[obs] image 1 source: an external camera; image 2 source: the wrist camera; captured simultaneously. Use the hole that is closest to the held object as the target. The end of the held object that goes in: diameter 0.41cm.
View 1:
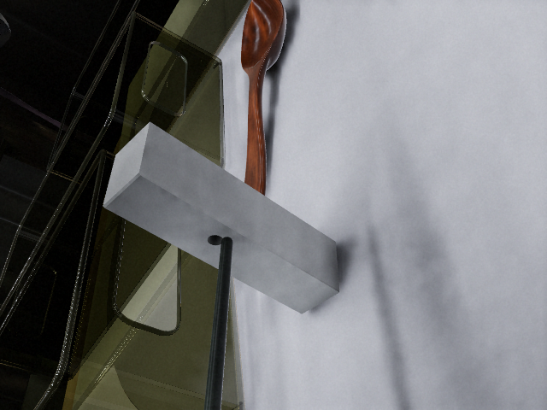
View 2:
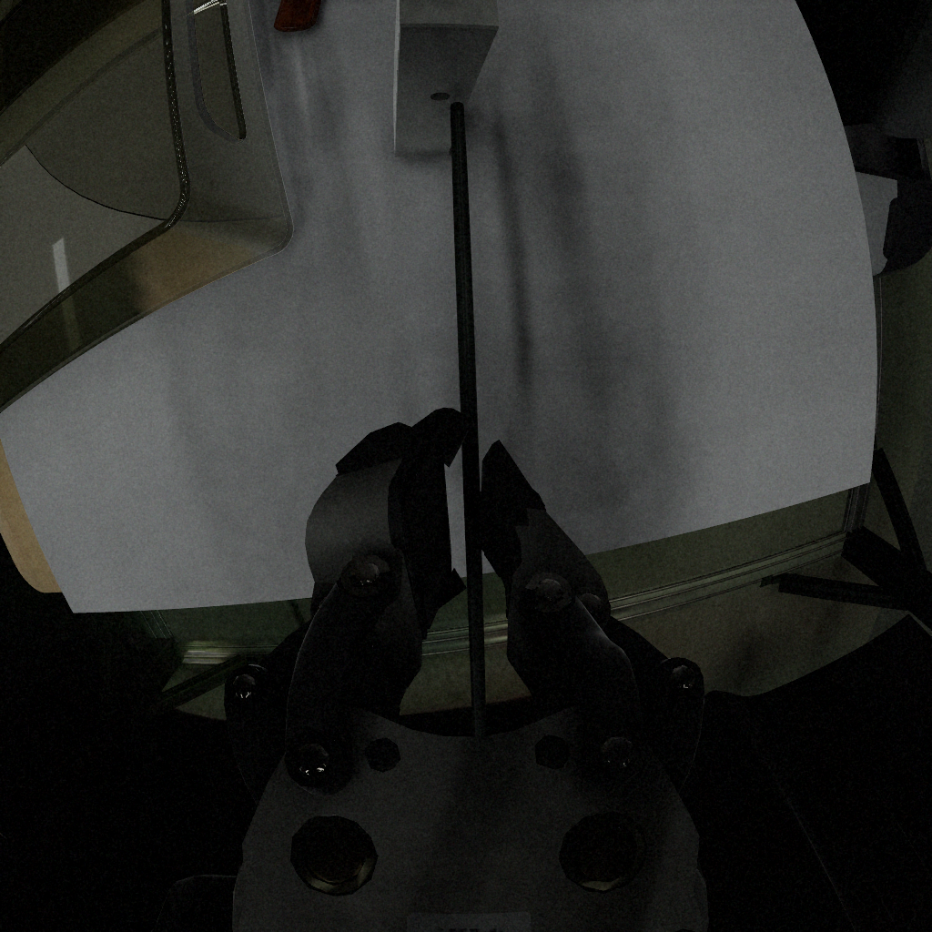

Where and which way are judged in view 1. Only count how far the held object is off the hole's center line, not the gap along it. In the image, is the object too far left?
No
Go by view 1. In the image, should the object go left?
Yes
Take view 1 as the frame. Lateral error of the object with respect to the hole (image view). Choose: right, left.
Right
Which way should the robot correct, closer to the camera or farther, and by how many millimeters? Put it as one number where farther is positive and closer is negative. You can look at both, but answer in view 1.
+2.9 mm
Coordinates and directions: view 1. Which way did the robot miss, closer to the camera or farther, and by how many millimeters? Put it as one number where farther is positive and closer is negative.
-2.9 mm
